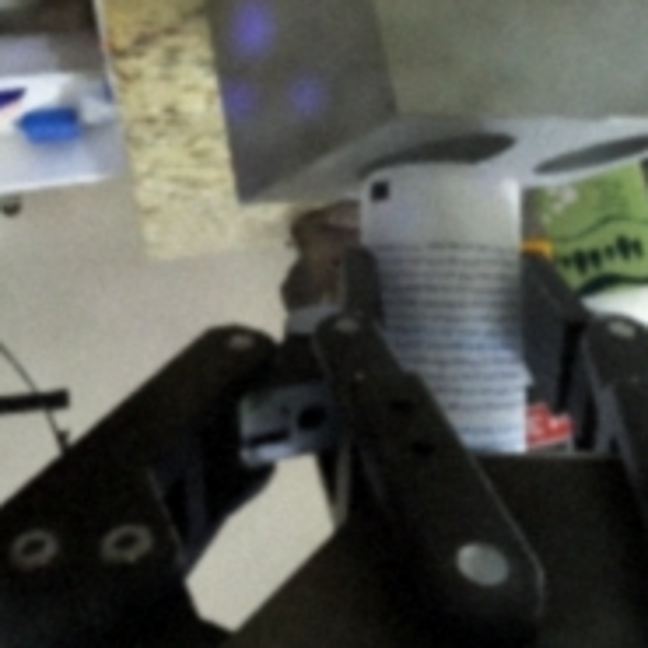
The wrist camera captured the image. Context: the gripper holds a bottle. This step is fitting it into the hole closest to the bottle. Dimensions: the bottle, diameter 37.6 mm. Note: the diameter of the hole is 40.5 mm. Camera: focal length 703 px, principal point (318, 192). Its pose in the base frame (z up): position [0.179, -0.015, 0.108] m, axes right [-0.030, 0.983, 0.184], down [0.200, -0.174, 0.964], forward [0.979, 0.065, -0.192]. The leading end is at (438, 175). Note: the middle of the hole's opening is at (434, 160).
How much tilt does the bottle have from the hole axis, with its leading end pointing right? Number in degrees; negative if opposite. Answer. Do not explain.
12
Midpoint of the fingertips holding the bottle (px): (437, 282)
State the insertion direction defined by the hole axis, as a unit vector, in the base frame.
[0.00, 0.00, -1.00]
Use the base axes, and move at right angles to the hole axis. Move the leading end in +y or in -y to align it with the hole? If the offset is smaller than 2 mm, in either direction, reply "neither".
neither
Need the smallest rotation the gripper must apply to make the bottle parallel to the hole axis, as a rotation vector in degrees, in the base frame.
[-12, -2, 0]
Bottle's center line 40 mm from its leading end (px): (439, 342)
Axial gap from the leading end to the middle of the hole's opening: 4.6 mm
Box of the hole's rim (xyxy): [355, 133, 516, 182]
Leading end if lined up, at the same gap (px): (438, 177)
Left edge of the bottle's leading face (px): (367, 176)
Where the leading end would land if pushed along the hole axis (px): (434, 157)
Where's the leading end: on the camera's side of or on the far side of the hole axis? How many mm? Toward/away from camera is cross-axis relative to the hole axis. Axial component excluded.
Hard to tell from this view: probably between 8.0 mm to the camera's side and 10.0 mm to the far side. I'd look again from closer, or from another side.
